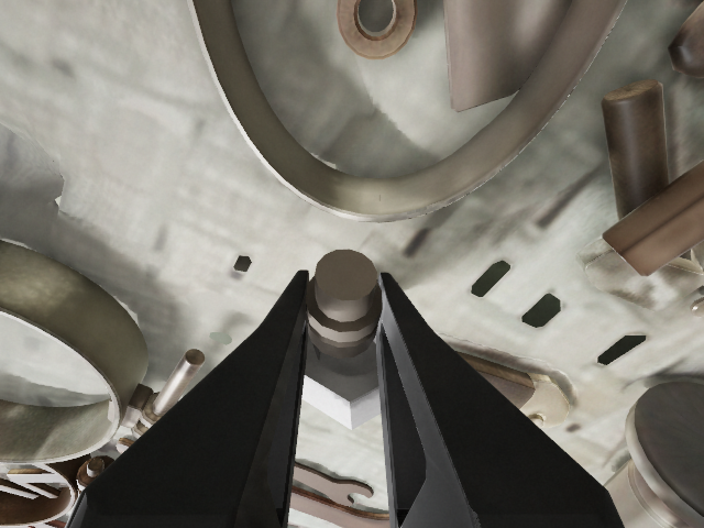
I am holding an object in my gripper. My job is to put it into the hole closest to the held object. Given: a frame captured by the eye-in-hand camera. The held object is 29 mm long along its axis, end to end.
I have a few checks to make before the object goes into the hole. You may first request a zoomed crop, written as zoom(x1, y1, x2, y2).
zoom(210, 230, 410, 430)
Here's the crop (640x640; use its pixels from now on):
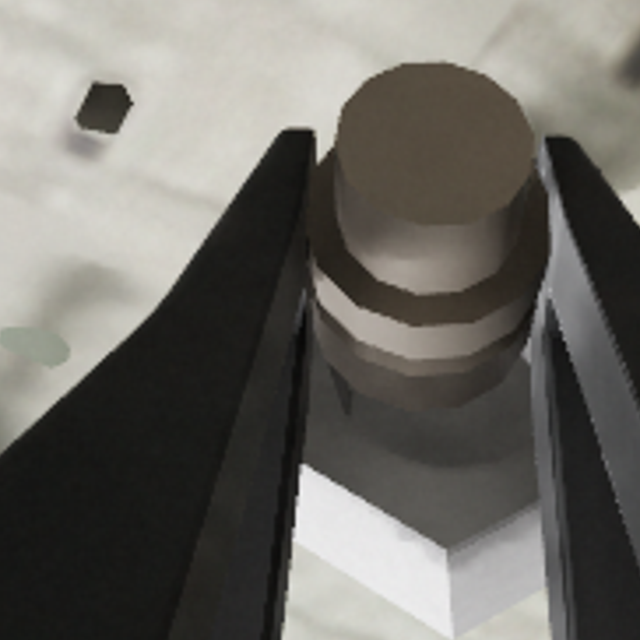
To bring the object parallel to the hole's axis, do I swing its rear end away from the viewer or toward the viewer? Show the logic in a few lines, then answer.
If it were straight, the object would be seen about 32° from end-on
It's seen about 27° from end-on
Its rear end leans 32 - 27 = 5° toward the viewer, so its leading end points away from the viewer
Answer: away
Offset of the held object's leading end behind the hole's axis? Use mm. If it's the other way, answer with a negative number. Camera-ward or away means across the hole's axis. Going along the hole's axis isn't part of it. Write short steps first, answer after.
Leading end at [421, 306], hole at [452, 351]
Gap along the axis ≈ 4.0 mm
Pushed straight in, it lands at [423, 327]
Its miss has a component of 25.7 px away from the viewer
Scale that way ≈ 8.73 px/mm
Offset = 25.7 / 8.73 = 2.9 mm
Answer: 2.9
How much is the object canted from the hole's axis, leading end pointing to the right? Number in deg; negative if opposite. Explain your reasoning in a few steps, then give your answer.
Leading end at [421, 306]
20 mm back along its center line: [432, 198]
If it were straight, that would be at [411, 180]
The difference has a component of 20.2 px to the right
At about 11.7 px/mm, that's 20.2 / 11.7 = 1.7 mm
Its rear end leans asin(1.7 / 20) = 5° that way, so its leading end points to the left
Answer: -5
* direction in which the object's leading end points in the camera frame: [-0.07, 0.59, 0.81]
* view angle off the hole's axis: 30 degrees
